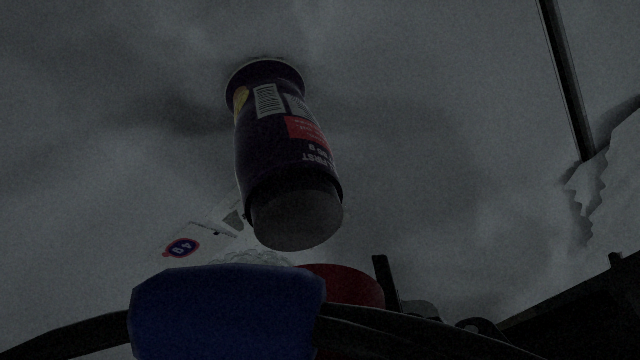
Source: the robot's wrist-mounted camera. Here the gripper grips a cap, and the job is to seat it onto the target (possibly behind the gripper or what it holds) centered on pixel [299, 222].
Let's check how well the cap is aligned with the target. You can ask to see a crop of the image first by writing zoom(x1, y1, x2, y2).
zoom(150, 20, 490, 360)
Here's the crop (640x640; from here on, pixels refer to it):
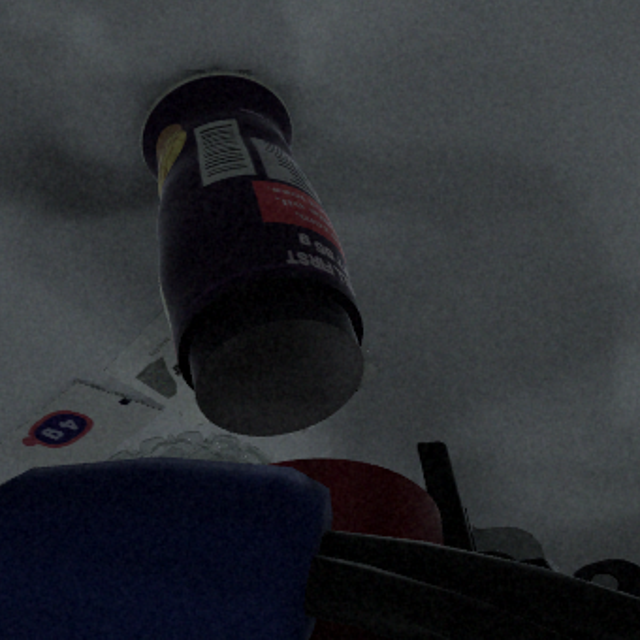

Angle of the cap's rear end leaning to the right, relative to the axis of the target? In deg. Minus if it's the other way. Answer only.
-9.6

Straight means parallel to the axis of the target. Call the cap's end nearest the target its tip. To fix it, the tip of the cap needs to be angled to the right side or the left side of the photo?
It needs to be angled to the left side.

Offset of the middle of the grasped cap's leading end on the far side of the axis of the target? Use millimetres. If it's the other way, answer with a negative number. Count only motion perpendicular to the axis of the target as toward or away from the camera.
-13

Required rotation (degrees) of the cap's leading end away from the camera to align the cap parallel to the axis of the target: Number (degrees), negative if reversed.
-1.8

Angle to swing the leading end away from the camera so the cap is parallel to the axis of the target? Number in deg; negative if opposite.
-1.8

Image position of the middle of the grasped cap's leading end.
[311, 535]

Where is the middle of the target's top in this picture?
[281, 381]

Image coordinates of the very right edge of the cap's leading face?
[441, 519]

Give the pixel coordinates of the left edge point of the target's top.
[196, 403]

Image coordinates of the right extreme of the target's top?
[364, 359]

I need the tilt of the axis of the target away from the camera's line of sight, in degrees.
49.8°

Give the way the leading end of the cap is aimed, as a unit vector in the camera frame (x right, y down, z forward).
[-0.06, -0.69, 0.72]

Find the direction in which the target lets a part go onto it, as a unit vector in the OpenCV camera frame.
[-0.22, -0.68, 0.70]

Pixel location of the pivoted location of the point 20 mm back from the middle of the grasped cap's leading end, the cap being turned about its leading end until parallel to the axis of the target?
[336, 631]

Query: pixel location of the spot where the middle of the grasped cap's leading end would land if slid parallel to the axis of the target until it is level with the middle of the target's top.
[264, 348]
